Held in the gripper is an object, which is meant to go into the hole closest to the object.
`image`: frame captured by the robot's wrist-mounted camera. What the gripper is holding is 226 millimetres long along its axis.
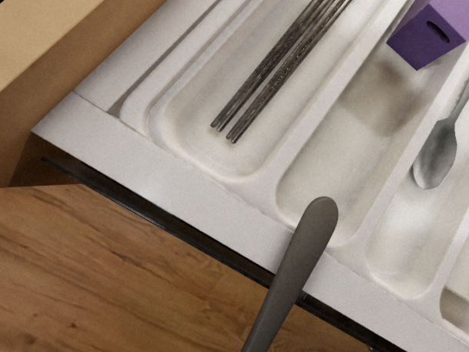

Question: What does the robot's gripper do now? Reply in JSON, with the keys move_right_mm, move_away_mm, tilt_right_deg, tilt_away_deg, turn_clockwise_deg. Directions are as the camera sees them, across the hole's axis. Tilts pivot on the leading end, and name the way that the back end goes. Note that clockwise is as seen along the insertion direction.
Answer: {"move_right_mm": 1.4, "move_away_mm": -3.9, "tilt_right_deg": -5, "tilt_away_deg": 12, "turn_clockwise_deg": 0}
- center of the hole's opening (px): [438, 32]
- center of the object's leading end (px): [331, 198]
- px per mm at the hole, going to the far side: 1.2
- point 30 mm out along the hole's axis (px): [417, 64]
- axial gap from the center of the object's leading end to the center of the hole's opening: 130.6 mm
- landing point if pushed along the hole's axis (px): [434, 34]
